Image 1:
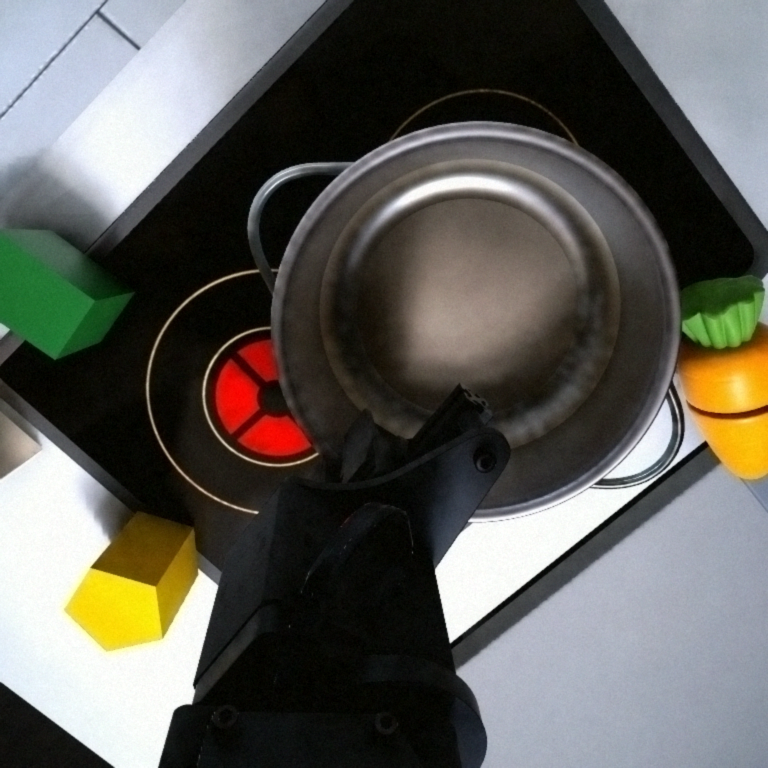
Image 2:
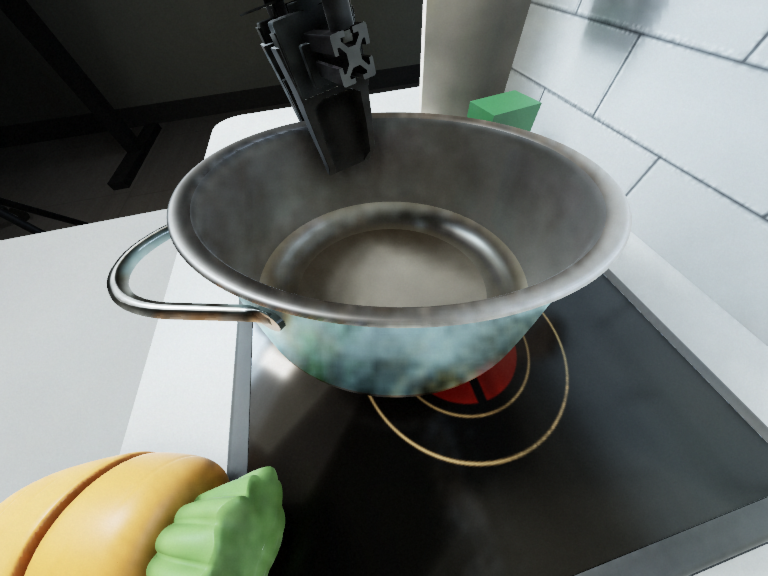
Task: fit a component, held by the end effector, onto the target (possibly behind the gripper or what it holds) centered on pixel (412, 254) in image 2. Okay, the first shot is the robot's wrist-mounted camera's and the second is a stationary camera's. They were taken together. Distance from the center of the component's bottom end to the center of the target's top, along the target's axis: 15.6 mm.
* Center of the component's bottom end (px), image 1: (464, 312)
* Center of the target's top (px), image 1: (379, 315)
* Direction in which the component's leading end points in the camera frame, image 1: [0.12, -0.28, 0.95]
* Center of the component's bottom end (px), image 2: (391, 281)
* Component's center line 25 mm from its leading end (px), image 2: (392, 236)
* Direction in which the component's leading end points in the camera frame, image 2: [0.01, 0.69, 0.73]
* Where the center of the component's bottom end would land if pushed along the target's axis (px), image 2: (392, 299)
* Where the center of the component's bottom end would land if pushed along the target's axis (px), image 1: (458, 308)
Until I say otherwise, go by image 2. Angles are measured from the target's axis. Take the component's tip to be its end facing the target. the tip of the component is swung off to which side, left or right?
left
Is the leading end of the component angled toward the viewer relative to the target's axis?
Yes
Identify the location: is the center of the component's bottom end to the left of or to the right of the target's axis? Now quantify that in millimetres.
Left, 11 mm
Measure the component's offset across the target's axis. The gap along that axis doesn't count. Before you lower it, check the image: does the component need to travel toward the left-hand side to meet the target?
No
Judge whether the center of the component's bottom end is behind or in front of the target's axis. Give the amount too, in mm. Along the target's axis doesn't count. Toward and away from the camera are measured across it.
In front, 31 mm
